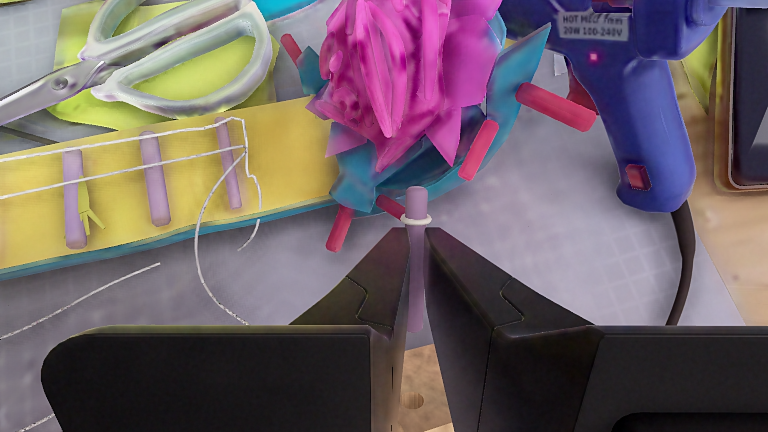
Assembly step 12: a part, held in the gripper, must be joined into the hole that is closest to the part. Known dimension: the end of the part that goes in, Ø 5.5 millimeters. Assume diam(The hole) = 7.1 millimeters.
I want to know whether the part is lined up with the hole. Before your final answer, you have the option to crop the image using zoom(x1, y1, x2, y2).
zoom(280, 172, 540, 432)
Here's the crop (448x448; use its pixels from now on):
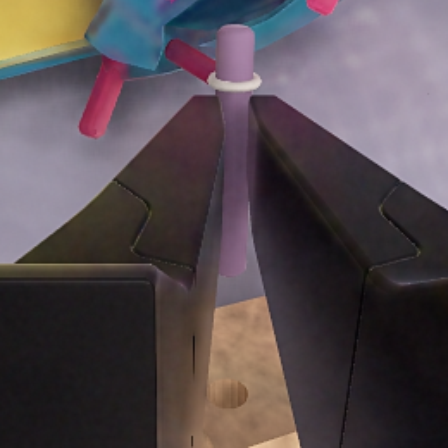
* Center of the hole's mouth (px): [227, 393]
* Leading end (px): [228, 270]
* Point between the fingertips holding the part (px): [226, 128]
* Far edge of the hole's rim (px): [227, 378]
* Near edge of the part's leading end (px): [228, 280]
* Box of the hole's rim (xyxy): [206, 378, 248, 409]
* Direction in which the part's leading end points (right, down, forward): [0.00, 0.96, 0.29]
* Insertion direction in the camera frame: [0.01, 0.95, 0.32]
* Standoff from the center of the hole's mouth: 26.2 mm
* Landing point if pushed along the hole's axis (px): [227, 400]
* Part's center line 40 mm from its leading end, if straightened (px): [231, 29]
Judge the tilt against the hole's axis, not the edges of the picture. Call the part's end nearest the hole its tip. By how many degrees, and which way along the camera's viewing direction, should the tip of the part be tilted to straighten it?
2° away from the camera
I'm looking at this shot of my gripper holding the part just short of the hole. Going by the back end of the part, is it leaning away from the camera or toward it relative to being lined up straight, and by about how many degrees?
Away from the camera, 2°
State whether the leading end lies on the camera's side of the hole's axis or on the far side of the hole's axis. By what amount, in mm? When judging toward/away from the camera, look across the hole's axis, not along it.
Camera's side, 1.7 mm
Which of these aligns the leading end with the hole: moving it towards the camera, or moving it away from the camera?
Away
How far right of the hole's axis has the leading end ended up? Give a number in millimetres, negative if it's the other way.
0.0
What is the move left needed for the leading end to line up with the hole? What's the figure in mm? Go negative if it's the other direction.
0.0
